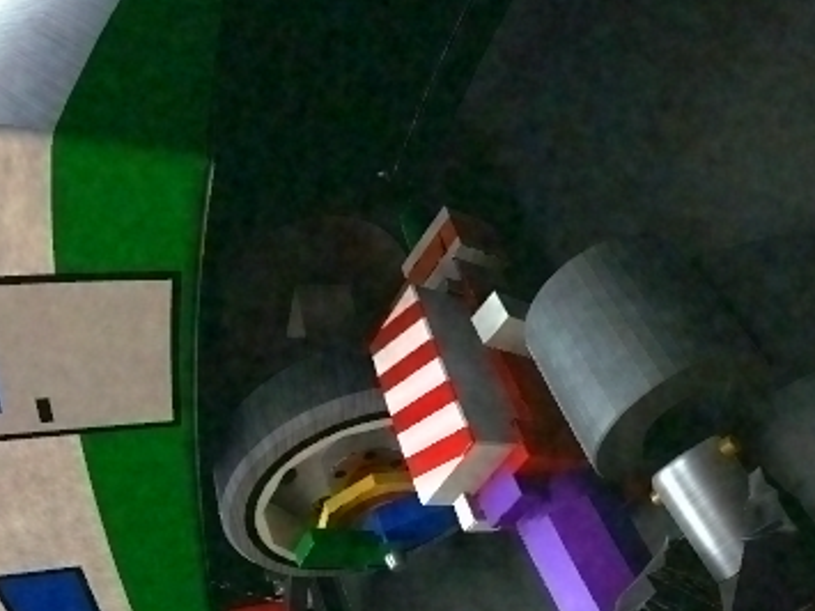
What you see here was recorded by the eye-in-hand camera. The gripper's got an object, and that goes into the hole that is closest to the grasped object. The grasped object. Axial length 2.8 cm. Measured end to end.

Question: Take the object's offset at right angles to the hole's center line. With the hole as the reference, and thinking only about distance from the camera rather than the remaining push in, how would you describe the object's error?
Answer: Further from the camera than the target
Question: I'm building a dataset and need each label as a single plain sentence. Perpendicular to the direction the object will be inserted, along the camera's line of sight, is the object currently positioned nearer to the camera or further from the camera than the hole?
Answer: It is positioned further from the camera.
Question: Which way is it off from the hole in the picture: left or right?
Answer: Left
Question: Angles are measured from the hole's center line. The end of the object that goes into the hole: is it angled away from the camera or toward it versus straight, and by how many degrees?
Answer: Toward the camera, 15°
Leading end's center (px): (684,457)
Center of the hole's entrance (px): (685,422)
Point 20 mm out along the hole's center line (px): (732,492)
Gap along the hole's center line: 6.3 mm
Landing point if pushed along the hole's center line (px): (670,435)
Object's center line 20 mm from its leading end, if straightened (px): (731,528)
